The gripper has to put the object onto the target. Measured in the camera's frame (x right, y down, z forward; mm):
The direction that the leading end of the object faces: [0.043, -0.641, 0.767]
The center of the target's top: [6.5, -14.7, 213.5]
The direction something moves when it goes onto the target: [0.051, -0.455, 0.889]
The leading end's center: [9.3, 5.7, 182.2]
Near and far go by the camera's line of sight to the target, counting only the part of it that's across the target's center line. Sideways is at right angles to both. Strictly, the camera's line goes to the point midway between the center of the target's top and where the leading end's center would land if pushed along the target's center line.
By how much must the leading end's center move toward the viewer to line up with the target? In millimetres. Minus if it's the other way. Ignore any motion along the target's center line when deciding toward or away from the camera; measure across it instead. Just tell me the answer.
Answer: 3.8
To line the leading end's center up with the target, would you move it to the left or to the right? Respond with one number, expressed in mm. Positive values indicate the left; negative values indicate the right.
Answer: 4.7
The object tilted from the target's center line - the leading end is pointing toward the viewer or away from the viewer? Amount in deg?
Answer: toward, 13 degrees
